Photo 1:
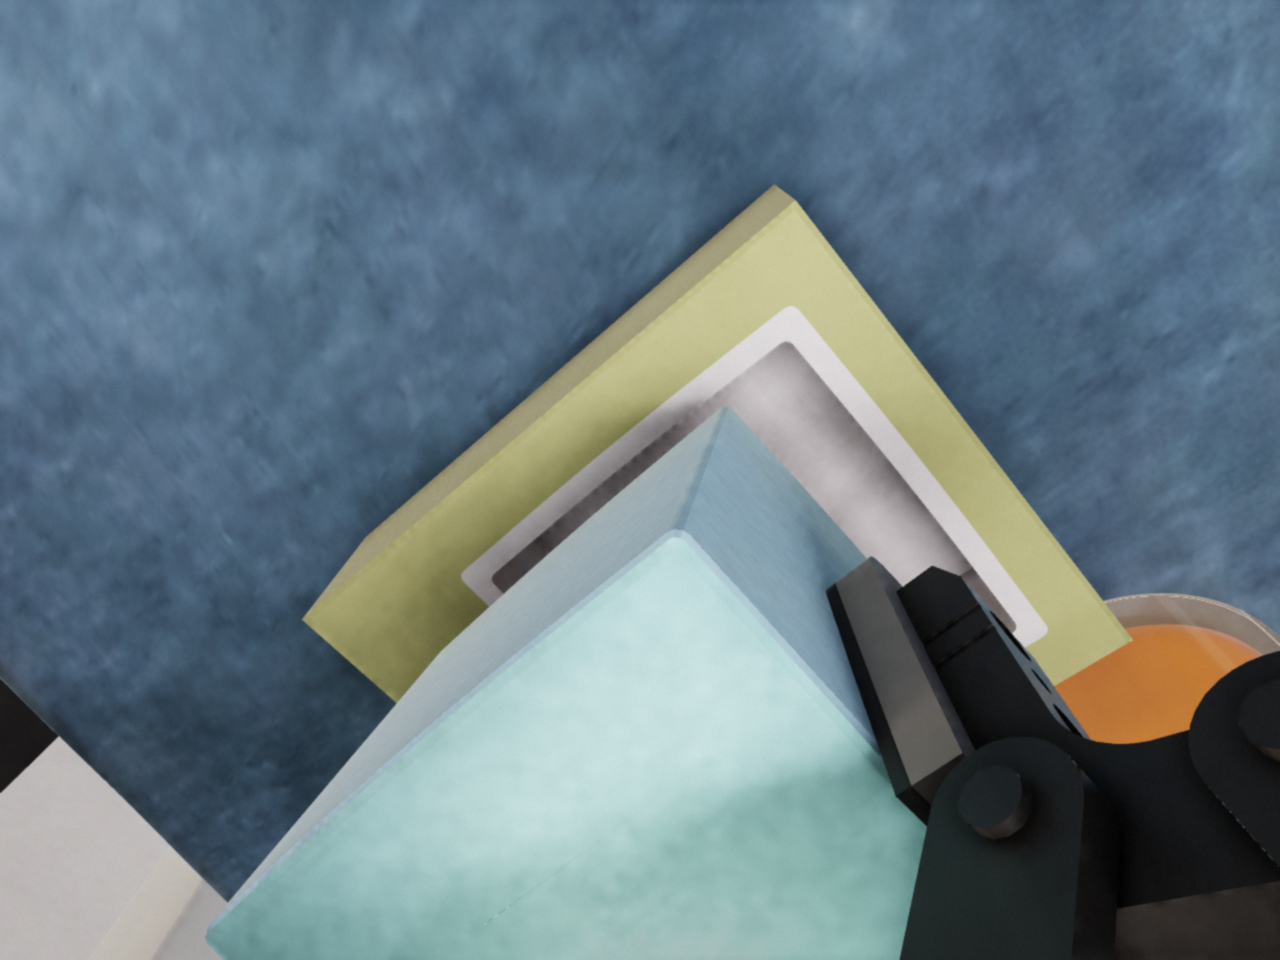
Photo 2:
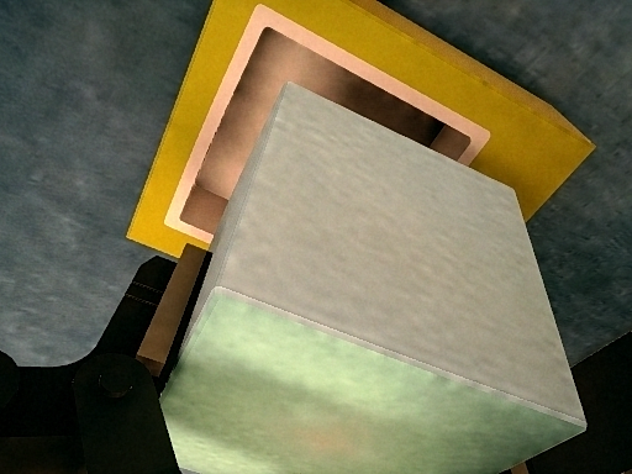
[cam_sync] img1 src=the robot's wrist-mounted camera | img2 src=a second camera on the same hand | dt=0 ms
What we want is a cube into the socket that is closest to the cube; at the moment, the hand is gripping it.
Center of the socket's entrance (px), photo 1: [752, 601]
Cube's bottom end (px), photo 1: [709, 680]
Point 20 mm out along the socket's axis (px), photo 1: [760, 661]
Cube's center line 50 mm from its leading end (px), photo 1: [680, 875]
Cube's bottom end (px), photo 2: [344, 223]
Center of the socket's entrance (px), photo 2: [316, 182]
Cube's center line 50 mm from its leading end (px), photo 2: [332, 361]
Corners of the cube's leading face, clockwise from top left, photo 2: [283, 75], [515, 187], [385, 322], [205, 253]
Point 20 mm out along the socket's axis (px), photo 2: [315, 213]
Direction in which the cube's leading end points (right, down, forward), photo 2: [0.10, -0.67, 0.73]
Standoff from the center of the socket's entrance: 17.0 mm
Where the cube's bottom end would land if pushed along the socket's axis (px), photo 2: [343, 196]
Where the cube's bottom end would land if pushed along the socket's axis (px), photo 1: [707, 628]
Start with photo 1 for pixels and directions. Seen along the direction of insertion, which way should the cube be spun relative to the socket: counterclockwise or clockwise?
It should be spun clockwise.
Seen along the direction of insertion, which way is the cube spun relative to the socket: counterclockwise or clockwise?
It's spun counterclockwise.
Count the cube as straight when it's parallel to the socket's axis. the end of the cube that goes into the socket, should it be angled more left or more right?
left
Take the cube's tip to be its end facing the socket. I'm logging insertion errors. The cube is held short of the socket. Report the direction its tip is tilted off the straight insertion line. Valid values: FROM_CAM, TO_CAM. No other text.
FROM_CAM
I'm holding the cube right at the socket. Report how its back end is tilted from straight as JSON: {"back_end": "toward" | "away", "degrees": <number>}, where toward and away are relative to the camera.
{"back_end": "toward", "degrees": 8}
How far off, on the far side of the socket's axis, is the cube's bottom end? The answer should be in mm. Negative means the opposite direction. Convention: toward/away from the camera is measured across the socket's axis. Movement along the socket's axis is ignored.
5.4
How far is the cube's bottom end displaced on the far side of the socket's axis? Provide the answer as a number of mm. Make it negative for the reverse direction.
5.4
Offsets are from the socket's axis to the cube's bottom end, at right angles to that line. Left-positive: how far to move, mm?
-9.1 mm
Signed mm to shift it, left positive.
-9.1 mm
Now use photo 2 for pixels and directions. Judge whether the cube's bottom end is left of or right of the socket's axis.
Right
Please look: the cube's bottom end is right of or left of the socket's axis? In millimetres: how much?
Right, 8.8 mm
